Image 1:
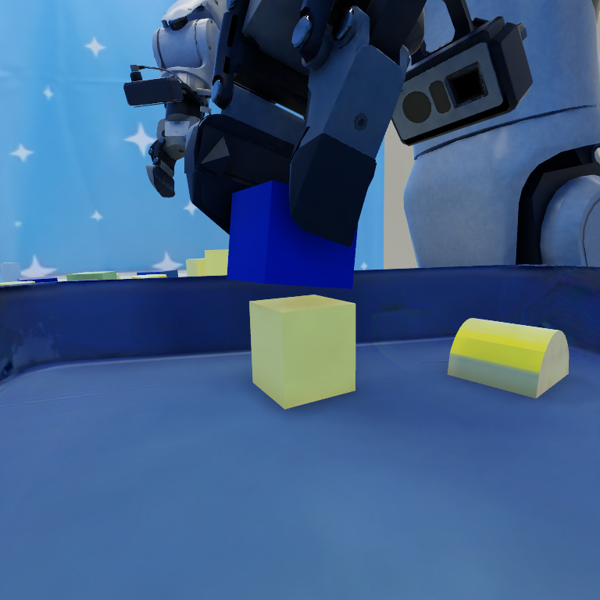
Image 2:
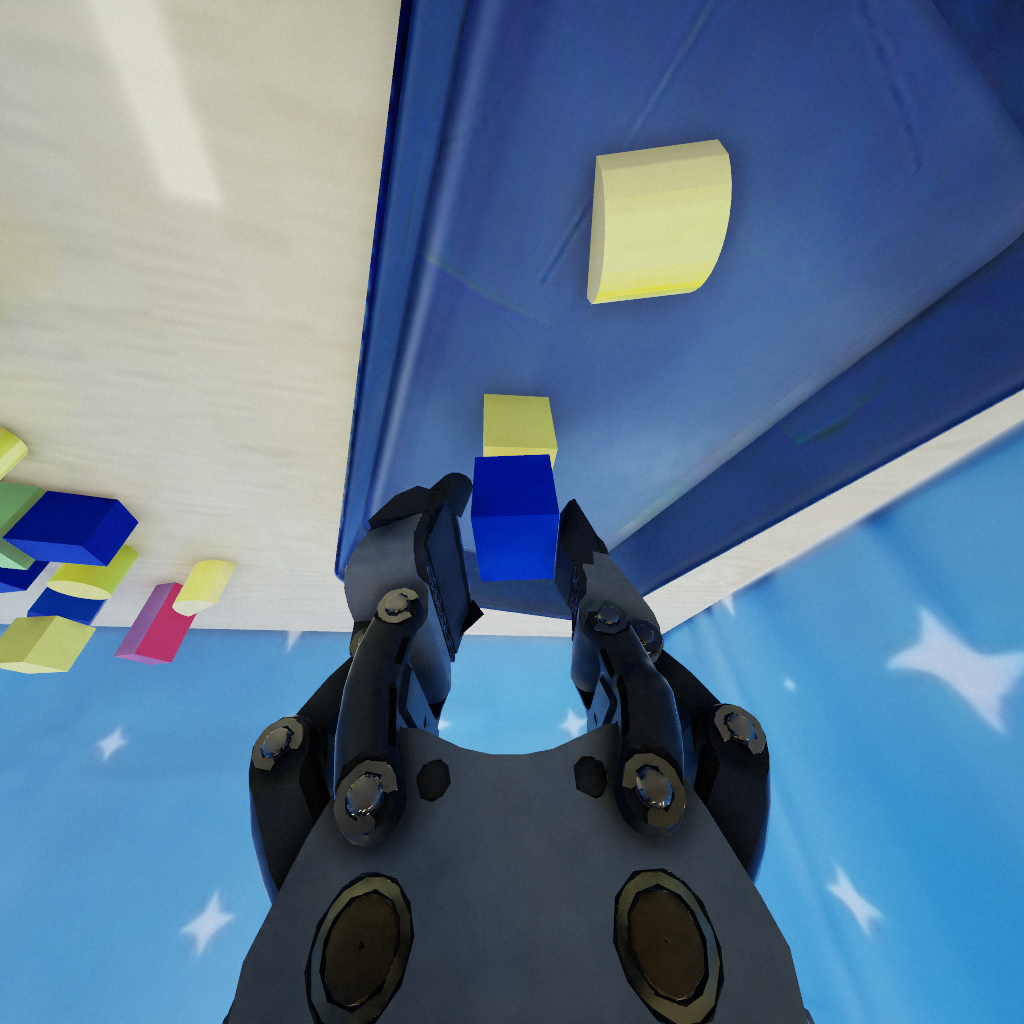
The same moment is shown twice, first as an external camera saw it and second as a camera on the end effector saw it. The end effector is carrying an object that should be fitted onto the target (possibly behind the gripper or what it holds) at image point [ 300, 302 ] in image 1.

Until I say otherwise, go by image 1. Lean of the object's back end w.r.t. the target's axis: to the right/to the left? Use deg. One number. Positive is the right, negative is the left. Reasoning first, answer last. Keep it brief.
Leading end at (289, 283)
20 mm back along its center line: (293, 226)
If it were straight, that would be at (287, 226)
The difference has a component of 6.0 px to the right
At about 2.88 px/mm, that's 6.0 / 2.88 = 2.1 mm
Its back end leans asin(2.1 / 20) = 6° that way, so its leading end points to the left
=> +6

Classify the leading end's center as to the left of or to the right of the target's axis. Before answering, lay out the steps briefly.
Leading end at (289, 283), target at (300, 302)
Gap along the axis ≈ 6.6 mm
Pushed straight on, it lands at (289, 302)
Its miss has a component of 10.5 px to the left
Scale that way ≈ 2.81 px/mm
Offset = 10.5 / 2.81 = 3.7 mm
=> Left

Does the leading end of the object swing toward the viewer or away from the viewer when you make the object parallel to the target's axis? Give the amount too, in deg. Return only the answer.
Away, 5°

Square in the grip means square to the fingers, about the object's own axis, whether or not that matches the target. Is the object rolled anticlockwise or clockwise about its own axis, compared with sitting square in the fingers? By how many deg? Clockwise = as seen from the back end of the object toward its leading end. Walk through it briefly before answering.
Across its leading end, its midline runs from (243, 281) to (327, 286)
Square in the fingers, that would run from (244, 281) to (327, 286)
So it's rolled about 0°
=> 0°

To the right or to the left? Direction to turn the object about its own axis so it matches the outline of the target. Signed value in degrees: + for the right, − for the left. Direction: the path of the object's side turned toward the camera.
-6
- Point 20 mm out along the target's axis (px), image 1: (298, 245)
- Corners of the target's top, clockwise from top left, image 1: (248, 301), (314, 294), (356, 303), (281, 312)
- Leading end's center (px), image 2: (513, 491)
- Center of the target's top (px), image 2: (517, 473)
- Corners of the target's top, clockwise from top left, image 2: (484, 446), (558, 448), (546, 496), (482, 495)
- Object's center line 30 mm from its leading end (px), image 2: (516, 551)
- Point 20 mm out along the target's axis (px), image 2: (520, 513)
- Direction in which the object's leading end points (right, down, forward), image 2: [-0.03, -0.72, 0.69]
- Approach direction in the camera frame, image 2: [-0.04, -0.80, 0.59]
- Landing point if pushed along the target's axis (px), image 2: (512, 478)
